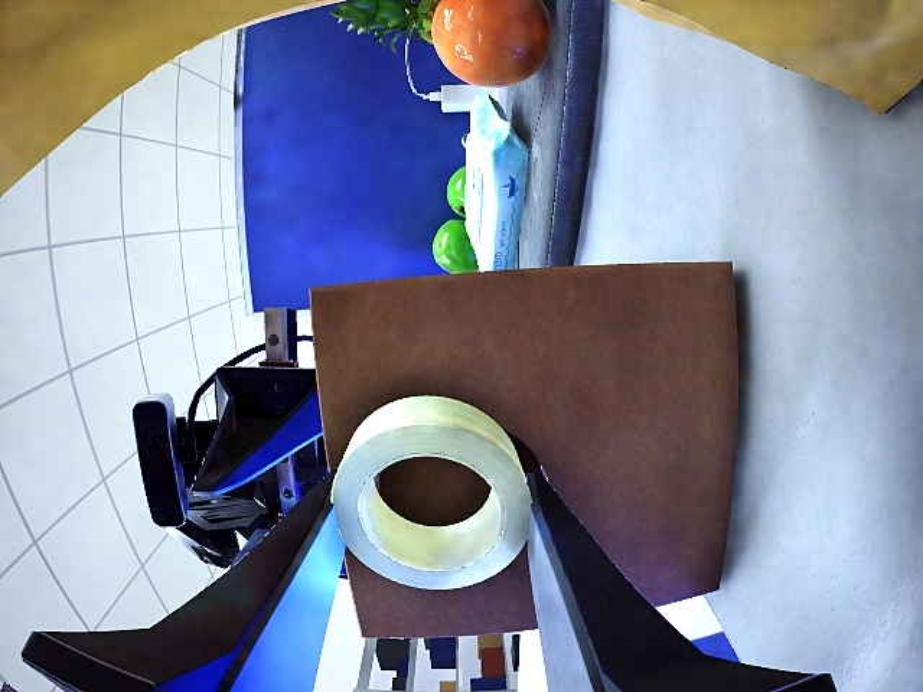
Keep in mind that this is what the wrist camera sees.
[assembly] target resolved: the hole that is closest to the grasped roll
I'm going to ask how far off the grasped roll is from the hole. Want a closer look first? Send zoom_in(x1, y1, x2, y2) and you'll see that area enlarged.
zoom_in(270, 262, 700, 692)
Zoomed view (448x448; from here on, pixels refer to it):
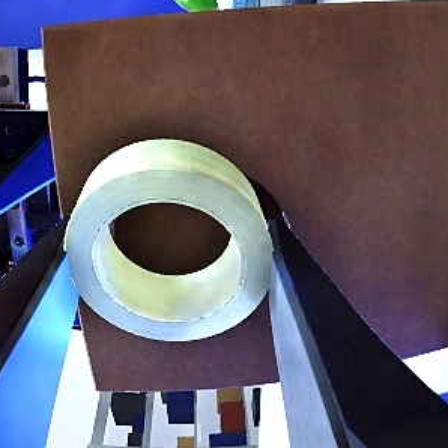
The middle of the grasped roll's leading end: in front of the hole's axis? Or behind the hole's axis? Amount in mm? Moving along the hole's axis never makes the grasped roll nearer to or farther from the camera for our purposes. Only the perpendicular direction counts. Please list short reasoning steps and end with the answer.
Leading end at (170,225), hole at (200,253)
Gap along the axis ≈ 4.4 mm
Pushed straight in, it lands at (171,219)
Its miss has a component of 32.4 px toward the viewer
Scale that way ≈ 3.56 px/mm
Offset = 32.4 / 3.56 = 9.1 mm
=> 9.1 mm in front
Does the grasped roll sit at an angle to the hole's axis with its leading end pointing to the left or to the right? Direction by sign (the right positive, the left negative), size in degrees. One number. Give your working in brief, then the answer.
Leading end at (170,225)
10 mm back along its center line: (168,246)
If it were straight, that would be at (167,239)
The difference has a component of 1.0 px to the right
At about 4.44 px/mm, that's 1.0 / 4.44 = 0.2 mm
Its rear end leans asin(0.2 / 10) = 1° that way, so its leading end points to the left
=> -1
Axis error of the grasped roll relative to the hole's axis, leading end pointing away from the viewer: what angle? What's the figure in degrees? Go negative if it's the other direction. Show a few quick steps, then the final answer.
Leading end at (170,225)
10 mm back along its center line: (168,246)
If it were straight, that would be at (167,239)
The difference has a component of 7.1 px away from the viewer
At about 4.03 px/mm, that's 7.1 / 4.03 = 1.8 mm
Its rear end leans asin(1.8 / 10) = 10° that way, so its leading end points toward the viewer
=> -10
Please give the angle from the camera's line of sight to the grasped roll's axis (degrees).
30
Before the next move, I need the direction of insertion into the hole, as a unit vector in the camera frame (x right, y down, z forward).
[0.00, -0.05, 1.00]
